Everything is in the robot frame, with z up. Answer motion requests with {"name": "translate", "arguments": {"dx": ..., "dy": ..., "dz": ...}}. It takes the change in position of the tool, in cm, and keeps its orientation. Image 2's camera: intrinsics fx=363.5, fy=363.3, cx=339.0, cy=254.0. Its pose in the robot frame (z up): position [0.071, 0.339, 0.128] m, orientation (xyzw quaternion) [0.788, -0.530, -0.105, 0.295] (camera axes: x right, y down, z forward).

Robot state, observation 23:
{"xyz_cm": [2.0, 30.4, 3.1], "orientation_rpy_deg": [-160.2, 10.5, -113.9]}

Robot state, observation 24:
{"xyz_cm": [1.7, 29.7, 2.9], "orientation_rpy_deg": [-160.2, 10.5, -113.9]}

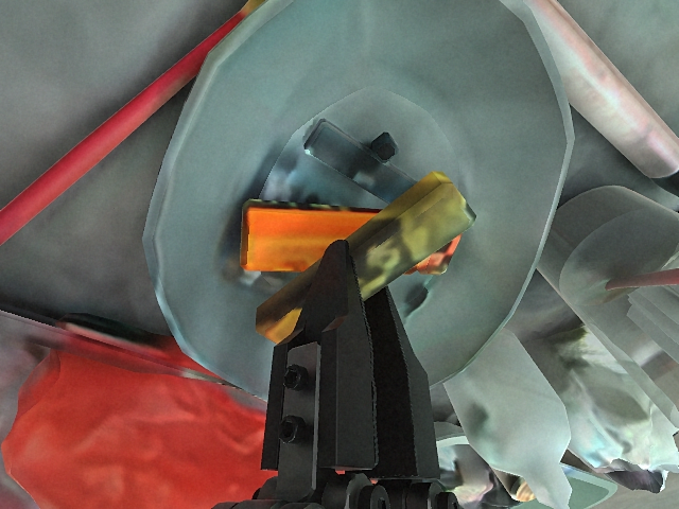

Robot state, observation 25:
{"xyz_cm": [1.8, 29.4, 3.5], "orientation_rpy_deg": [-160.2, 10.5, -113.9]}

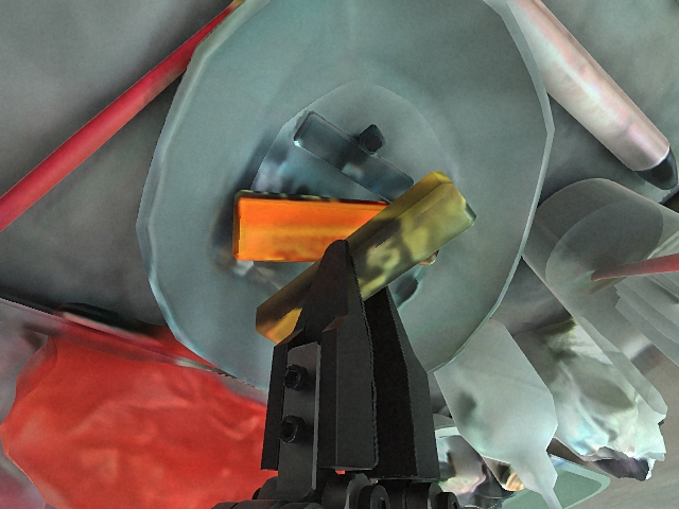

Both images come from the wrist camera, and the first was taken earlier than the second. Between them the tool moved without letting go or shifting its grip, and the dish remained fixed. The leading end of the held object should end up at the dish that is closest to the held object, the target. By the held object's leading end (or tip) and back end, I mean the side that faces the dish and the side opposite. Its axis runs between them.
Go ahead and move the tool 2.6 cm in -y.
{"name": "translate", "arguments": {"dx": 0.0, "dy": -2.6, "dz": 0.0}}
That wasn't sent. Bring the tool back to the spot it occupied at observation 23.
{"name": "translate", "arguments": {"dx": 0.2, "dy": 1.0, "dz": -0.4}}
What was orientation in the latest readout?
[-160.2, 10.5, -113.9]
